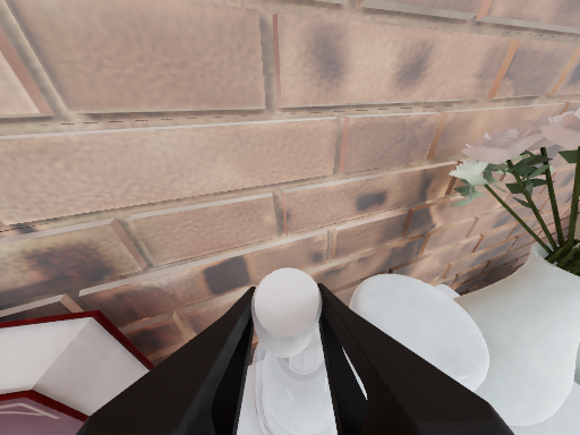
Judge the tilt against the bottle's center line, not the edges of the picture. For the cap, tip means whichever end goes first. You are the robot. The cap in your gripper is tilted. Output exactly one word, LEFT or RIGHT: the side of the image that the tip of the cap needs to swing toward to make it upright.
RIGHT

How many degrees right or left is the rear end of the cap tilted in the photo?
4° right.

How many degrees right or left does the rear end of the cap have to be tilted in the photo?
4° left.

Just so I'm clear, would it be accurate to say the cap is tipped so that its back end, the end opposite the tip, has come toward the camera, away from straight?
Yes

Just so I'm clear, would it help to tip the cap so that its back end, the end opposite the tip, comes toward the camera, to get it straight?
No

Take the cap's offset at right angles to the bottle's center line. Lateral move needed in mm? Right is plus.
10.1 mm

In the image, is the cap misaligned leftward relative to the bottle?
Yes

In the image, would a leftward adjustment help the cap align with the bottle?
No
